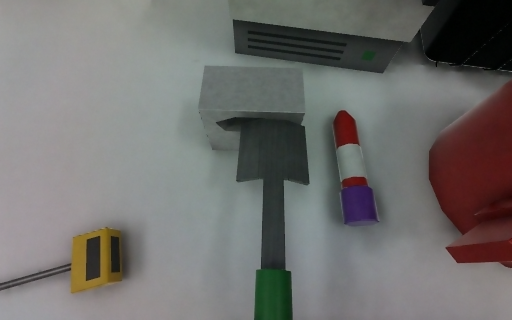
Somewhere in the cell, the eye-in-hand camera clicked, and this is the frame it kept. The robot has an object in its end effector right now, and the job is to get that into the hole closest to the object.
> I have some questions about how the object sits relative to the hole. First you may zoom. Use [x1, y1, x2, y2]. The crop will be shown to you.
[140, 10, 450, 320]
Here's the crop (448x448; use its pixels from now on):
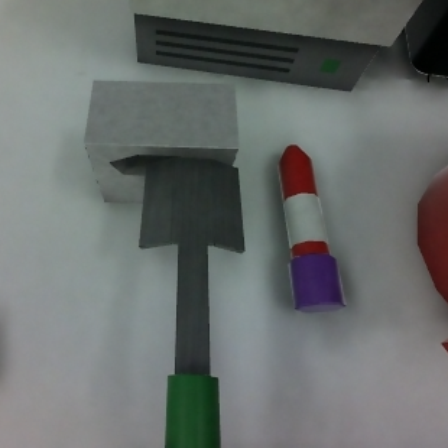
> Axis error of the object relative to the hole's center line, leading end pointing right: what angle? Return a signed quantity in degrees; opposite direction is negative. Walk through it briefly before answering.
Leading end at (192, 168)
50 mm back along its center line: (191, 283)
If it were straight, that would be at (192, 288)
The difference has a component of 1.8 px left
At about 2.89 px/mm, that's 1.8 / 2.89 = 0.6 mm
Its rear end leans asin(0.6 / 50) = 1° that way, so its leading end points right
=> 1
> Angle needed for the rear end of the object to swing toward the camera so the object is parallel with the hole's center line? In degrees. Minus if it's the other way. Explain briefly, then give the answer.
If it were straight, the object would be seen about 58° from end-on
It's seen about 51° from end-on
Its rear end leans 58 - 51 = 7° toward the camera, so its leading end points away from the camera
=> -7
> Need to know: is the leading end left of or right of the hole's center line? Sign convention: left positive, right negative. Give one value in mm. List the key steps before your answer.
Leading end at (192, 168), hole at (157, 166)
Gap along the axis ≈ 1.2 mm
Pushed straight in, it lands at (192, 165)
Its miss has a component of 34.4 px right
Scale that way ≈ 2.4 px/mm
Offset = 34.4 / 2.4 = 14.3 mm
=> -14.3
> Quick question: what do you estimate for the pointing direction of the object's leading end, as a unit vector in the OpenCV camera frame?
[0.04, -0.85, 0.52]
